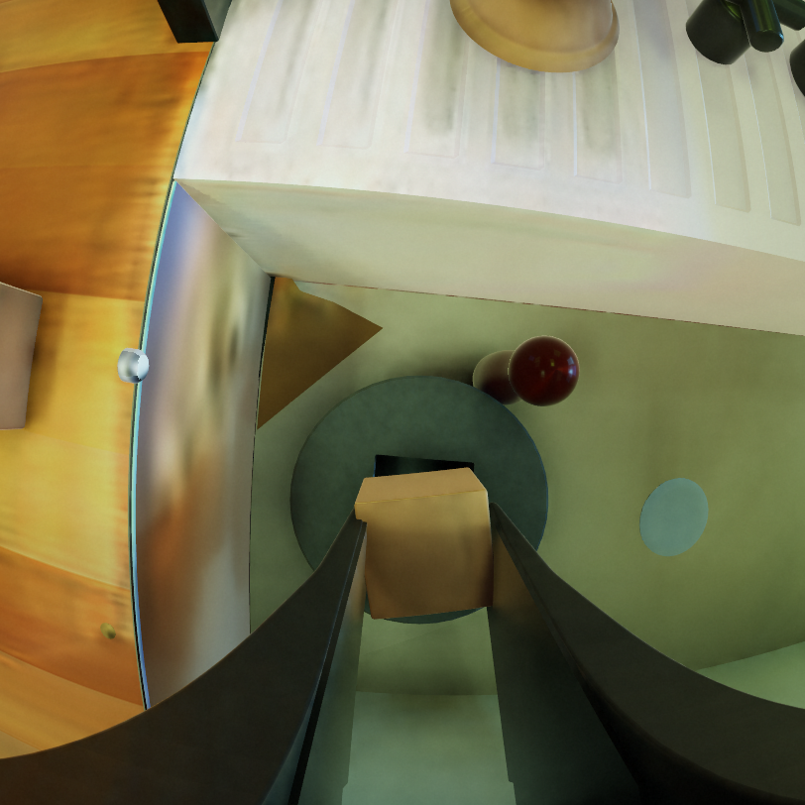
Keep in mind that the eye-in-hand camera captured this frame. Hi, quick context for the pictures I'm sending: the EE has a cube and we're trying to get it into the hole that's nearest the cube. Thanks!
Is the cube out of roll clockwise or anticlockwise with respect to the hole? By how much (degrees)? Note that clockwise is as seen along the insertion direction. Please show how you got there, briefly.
Across its leading end, its midline runs from (369, 527) to (474, 516)
Matched to the hole, that would run from (369, 518) to (474, 525)
So it's rolled about 11° anticlockwise
Answer: anticlockwise, 11°

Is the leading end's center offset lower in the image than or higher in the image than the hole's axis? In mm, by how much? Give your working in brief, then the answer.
Leading end at (422, 522), hole at (420, 506)
Gap along the axis ≈ 13.4 mm
Pushed straight in, it lands at (420, 512)
Its miss has a component of 5.6 px toward the bottom of the picture
Scale that way ≈ 3.14 px/mm
Offset = 5.6 / 3.14 = 1.8 mm
Answer: lower, 1.8 mm

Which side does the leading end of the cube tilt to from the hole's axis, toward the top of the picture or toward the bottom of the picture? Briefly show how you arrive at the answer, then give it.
Leading end at (422, 522)
20 mm back along its center line: (425, 545)
If it were straight, that would be at (427, 542)
The difference has a component of 2.7 px toward the bottom of the picture
At about 3.86 px/mm, that's 2.7 / 3.86 = 0.7 mm
Its rear end leans asin(0.7 / 20) = 2° that way, so its leading end points toward the top of the picture
Answer: up

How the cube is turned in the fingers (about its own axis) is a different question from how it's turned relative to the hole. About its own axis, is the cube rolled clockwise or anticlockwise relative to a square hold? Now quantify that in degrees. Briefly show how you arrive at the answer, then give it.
Across its leading end, its midline runs from (369, 527) to (474, 516)
Square in the fingers, that would run from (369, 520) to (475, 523)
So it's rolled about 9° anticlockwise
Answer: anticlockwise, 9°

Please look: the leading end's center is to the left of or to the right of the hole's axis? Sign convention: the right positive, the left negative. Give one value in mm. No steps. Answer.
-0.3

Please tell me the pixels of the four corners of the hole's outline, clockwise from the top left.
(374, 454), (474, 462), (465, 555), (367, 548)

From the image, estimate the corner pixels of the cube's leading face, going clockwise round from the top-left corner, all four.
(363, 477), (469, 466), (479, 563), (376, 574)

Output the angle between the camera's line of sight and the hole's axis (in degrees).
13°

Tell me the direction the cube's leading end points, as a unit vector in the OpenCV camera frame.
[-0.11, 0.11, 0.99]

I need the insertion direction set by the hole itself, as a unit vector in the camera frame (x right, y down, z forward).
[-0.12, 0.14, 0.98]

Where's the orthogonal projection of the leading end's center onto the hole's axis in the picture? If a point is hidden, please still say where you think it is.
(423, 516)

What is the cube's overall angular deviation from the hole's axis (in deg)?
2°
